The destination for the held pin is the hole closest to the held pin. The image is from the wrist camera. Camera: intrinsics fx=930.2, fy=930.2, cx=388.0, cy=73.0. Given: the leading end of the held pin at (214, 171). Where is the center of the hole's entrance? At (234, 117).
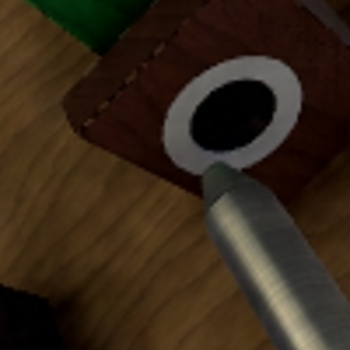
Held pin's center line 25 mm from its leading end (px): (308, 318)
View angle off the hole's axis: 46°
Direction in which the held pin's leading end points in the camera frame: [-0.52, -0.56, 0.64]
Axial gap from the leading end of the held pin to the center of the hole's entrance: 14.0 mm
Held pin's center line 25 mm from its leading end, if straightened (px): (304, 320)
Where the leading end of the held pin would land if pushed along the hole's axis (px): (174, 105)
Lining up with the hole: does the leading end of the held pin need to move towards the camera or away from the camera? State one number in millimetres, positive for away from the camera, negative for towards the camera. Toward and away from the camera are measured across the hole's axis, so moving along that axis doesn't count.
8.0
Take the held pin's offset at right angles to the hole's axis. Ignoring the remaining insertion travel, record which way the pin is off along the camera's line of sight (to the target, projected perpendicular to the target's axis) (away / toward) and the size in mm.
Toward, 8.0 mm
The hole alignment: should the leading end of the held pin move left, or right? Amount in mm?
Right, 6.0 mm
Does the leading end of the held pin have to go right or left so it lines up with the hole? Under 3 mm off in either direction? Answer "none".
Right
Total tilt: 1°
